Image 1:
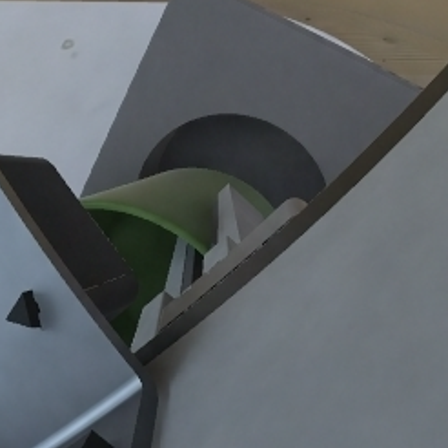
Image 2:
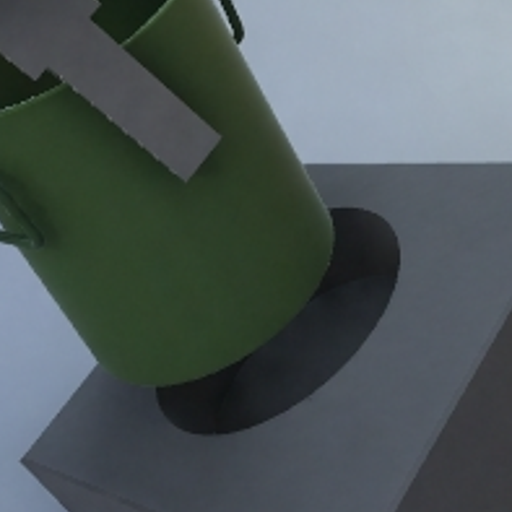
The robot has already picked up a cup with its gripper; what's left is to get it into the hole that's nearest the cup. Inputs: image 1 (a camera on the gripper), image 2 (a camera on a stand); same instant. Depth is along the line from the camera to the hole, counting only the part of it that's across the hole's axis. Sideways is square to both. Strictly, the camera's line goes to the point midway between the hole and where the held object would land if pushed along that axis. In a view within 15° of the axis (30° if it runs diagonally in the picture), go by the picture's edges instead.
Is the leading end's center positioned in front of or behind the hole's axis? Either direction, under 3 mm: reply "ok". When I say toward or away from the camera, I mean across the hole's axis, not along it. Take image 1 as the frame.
behind
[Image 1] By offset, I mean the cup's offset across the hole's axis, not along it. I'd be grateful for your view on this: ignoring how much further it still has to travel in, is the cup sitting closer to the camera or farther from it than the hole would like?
farther
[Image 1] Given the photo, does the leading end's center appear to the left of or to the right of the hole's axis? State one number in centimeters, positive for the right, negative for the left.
-0.04
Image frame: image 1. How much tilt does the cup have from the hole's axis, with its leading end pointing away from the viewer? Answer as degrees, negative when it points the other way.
7
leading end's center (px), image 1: (195, 263)
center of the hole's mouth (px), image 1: (229, 212)
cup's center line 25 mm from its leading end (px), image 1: (178, 281)
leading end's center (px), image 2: (212, 280)
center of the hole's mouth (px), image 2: (274, 312)
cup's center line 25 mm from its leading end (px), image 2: (171, 215)
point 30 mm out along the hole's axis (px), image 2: (212, 234)
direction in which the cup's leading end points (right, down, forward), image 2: [0.43, 0.81, 0.39]
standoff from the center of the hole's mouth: 0.82 cm
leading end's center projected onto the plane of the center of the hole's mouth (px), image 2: (228, 300)
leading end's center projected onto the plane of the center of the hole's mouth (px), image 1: (200, 256)
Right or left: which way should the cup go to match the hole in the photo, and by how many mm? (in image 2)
Right, 7.8 mm
